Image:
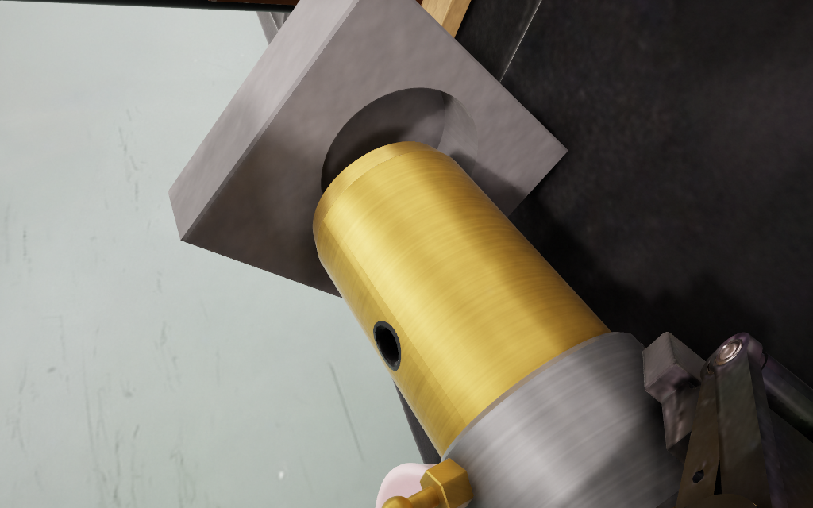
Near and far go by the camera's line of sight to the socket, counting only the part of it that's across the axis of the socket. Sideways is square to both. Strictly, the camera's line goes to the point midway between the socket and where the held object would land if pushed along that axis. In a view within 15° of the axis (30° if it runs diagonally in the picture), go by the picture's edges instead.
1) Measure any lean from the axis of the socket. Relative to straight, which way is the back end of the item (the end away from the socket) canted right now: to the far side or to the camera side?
Far side
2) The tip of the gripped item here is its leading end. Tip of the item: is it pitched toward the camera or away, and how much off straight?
Toward, 11°
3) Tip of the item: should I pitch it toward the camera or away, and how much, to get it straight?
Away, 11°
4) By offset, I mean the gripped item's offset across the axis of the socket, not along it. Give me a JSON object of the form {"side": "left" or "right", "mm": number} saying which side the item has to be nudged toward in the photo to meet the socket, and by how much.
{"side": "right", "mm": 11.6}
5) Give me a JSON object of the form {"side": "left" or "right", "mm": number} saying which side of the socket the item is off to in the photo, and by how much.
{"side": "left", "mm": 11.6}
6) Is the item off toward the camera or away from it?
away
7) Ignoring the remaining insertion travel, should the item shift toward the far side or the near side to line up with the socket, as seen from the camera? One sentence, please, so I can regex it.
It should shift toward the near side.
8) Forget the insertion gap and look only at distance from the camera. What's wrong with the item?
Too far from the camera.
